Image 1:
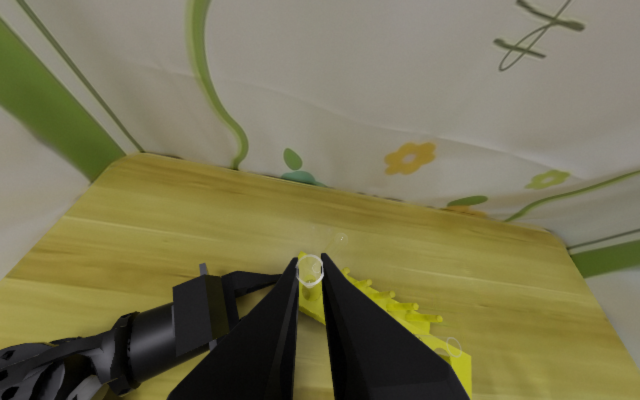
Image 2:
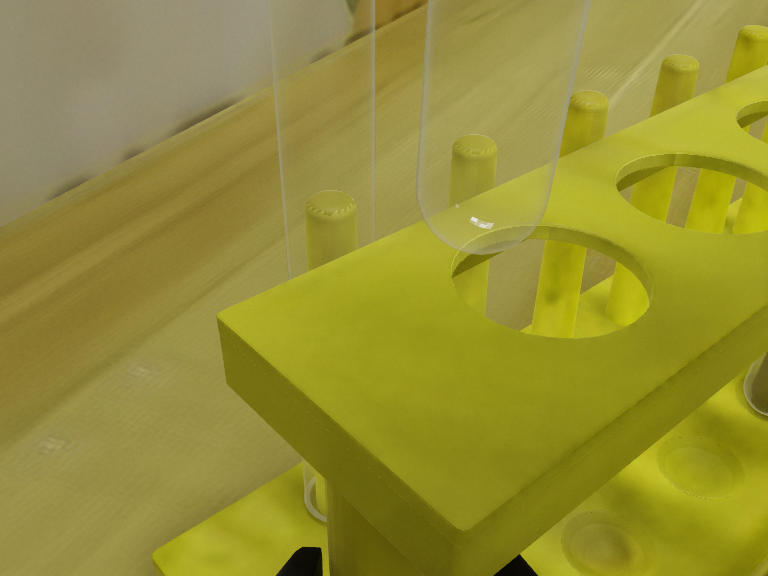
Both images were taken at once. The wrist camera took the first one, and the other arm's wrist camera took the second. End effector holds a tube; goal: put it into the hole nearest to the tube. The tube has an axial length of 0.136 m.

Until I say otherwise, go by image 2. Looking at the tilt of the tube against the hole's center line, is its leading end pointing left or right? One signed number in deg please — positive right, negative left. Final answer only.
-3
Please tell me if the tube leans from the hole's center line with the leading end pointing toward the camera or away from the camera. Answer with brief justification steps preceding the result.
If it were straight, the tube would be seen about 59° from end-on
It's seen about 50° from end-on
Its tail end leans 59 - 50 = 9° toward the camera, so its leading end points away from the camera
Final answer: Away
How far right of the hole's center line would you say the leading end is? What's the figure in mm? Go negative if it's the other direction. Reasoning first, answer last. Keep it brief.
Leading end at (475, 238), hole at (550, 275)
Gap along the axis ≈ 4.6 mm
Pushed straight in, it lands at (472, 272)
Its miss has a component of 77.4 px left
Scale that way ≈ 8.67 px/mm
Offset = 77.4 / 8.67 = 8.9 mm
Final answer: -8.9
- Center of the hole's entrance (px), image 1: (311, 290)
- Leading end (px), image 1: (309, 281)
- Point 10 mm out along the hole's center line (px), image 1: (313, 289)
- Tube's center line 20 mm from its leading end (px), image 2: (496, 81)
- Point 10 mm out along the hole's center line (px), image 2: (560, 199)
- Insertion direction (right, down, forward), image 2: [0.00, 0.82, 0.57]
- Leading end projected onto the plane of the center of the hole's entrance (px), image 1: (309, 282)
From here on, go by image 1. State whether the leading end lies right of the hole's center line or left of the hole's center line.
Left
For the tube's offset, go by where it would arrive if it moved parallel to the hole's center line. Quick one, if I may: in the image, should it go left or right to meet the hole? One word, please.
right
